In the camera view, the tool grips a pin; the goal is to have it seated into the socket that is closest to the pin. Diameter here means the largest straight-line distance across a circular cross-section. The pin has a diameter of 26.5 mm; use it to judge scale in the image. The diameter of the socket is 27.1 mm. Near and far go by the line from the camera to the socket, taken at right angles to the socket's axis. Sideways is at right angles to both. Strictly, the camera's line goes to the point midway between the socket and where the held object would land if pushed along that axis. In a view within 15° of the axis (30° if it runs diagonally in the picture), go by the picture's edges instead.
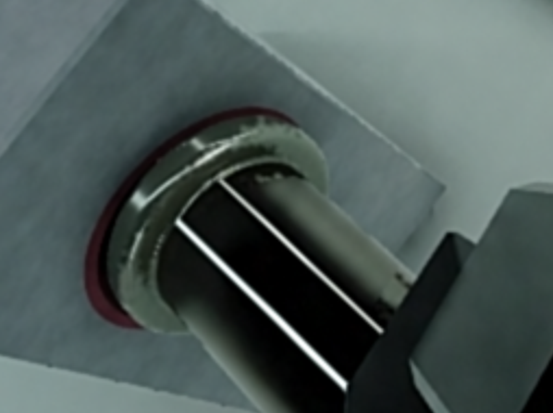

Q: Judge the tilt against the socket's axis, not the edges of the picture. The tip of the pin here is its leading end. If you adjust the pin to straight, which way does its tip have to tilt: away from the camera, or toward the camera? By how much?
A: Toward the camera, 3 degrees

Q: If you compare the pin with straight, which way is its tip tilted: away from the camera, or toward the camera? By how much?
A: Away from the camera, 3 degrees

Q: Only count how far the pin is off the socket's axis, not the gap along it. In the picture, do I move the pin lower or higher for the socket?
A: Move it lower in the picture.

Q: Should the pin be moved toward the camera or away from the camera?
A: away from the camera

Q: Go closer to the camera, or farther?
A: Farther.

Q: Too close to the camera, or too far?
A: Too close.
